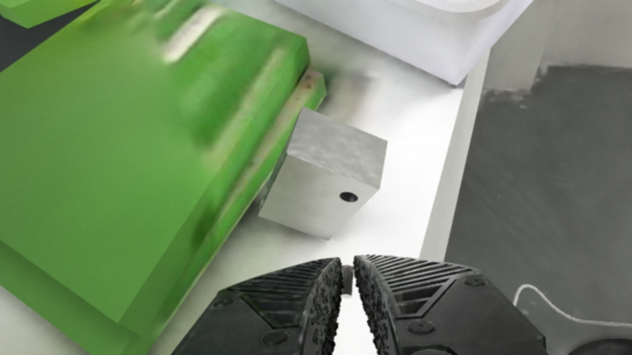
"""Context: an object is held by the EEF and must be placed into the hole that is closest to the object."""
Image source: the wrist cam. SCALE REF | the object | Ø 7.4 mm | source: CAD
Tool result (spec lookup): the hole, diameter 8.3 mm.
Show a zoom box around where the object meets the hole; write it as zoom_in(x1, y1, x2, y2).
zoom_in(260, 155, 460, 355)
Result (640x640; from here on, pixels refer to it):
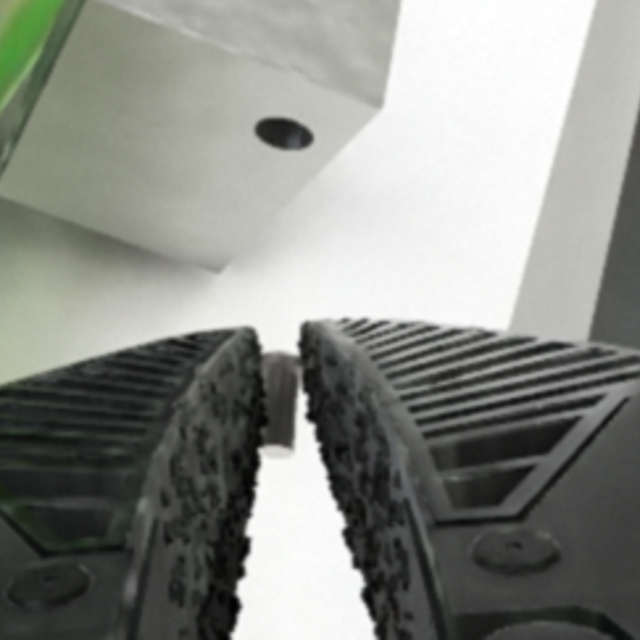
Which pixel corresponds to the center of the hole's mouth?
(283,134)
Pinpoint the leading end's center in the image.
(283,360)
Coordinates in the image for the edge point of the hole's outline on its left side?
(254,127)
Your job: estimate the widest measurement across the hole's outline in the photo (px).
61 px
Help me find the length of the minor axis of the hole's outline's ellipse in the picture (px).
31 px
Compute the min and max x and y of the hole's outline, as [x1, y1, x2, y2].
[254, 117, 313, 150]
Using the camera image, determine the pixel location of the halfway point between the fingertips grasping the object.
(284,389)
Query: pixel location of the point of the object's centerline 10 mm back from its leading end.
(277,443)
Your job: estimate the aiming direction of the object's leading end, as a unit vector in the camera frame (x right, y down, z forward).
[0.11, -0.78, 0.62]
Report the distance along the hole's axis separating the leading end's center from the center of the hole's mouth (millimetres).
35 mm
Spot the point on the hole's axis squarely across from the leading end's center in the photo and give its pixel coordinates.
(231,376)
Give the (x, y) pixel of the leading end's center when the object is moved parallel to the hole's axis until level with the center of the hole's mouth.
(332,108)
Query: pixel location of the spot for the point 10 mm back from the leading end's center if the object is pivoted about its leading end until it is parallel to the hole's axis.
(266,444)
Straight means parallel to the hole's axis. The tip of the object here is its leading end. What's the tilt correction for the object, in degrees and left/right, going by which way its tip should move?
6.4° right
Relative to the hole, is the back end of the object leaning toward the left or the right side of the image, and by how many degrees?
Toward the right side, 6.4 degrees
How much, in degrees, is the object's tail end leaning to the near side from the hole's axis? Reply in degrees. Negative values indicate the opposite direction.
4.7
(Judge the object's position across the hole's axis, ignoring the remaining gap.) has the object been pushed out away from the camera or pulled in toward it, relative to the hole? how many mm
pulled in toward the camera, 9 mm
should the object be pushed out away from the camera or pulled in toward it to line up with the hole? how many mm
pushed out away from the camera, 9 mm
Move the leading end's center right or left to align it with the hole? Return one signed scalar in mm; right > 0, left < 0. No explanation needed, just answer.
-6
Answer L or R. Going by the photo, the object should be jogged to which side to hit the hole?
L
